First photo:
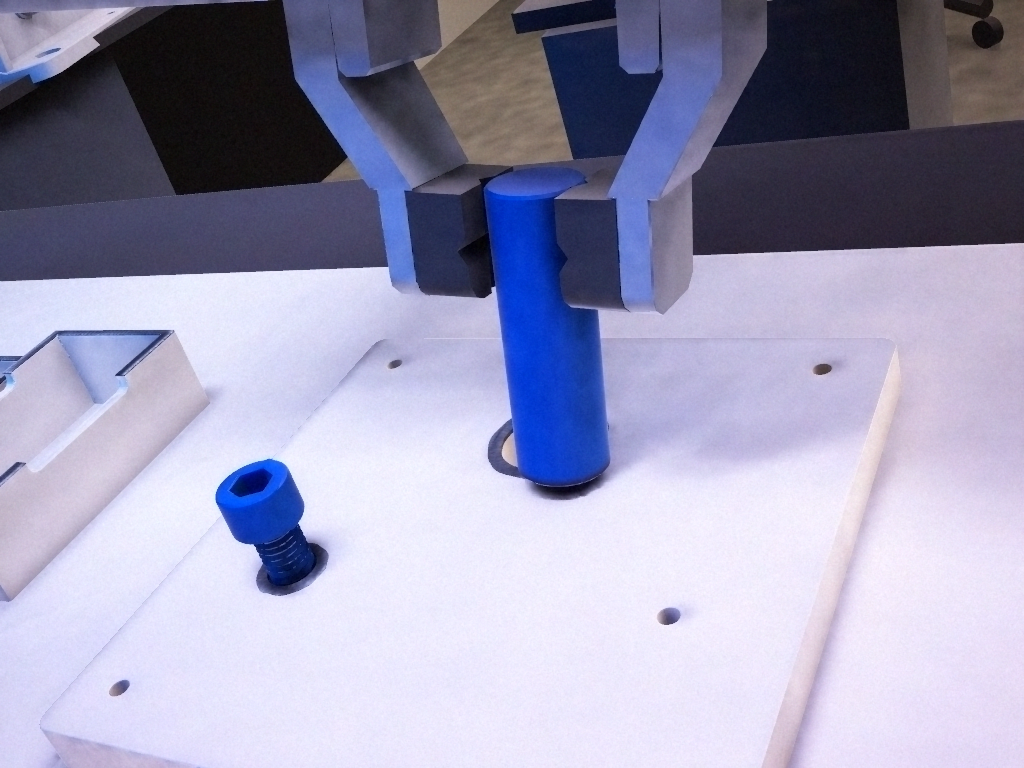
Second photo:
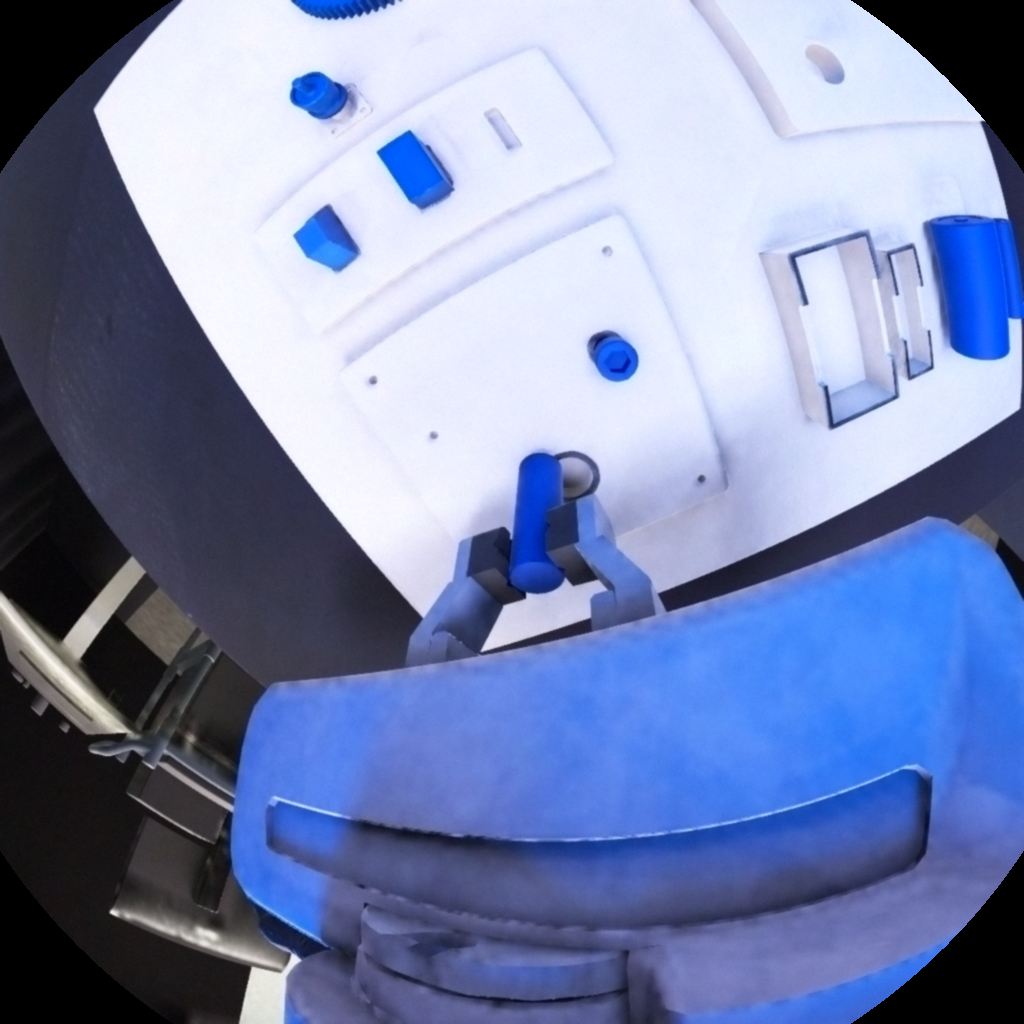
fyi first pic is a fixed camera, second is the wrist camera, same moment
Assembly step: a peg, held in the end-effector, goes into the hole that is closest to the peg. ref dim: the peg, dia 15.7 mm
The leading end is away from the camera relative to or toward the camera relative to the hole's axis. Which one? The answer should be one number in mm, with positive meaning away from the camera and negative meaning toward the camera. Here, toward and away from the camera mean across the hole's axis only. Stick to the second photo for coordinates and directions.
-5
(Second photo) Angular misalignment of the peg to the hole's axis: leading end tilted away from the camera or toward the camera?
toward
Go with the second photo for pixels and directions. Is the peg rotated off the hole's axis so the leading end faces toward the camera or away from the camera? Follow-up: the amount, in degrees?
toward, 11°
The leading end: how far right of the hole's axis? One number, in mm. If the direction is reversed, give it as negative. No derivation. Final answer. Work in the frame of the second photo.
-11
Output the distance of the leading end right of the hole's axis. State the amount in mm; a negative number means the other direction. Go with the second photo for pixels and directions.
-11
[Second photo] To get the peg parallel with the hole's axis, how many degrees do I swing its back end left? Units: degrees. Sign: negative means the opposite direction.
-2
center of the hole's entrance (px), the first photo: (547, 438)
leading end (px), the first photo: (564, 464)
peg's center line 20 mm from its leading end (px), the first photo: (553, 356)
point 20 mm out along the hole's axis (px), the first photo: (517, 344)
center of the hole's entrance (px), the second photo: (570, 478)
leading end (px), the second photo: (540, 469)
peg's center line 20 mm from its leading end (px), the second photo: (539, 507)
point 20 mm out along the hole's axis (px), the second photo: (573, 506)
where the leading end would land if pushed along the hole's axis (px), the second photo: (540, 467)
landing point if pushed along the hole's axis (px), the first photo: (566, 472)
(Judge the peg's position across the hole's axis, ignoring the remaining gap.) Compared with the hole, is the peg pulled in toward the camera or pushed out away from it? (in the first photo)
Pulled in
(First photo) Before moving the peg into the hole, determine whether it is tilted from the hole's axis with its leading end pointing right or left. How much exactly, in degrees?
left, 10°
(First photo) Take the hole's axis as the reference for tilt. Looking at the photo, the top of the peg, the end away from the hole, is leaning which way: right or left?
right
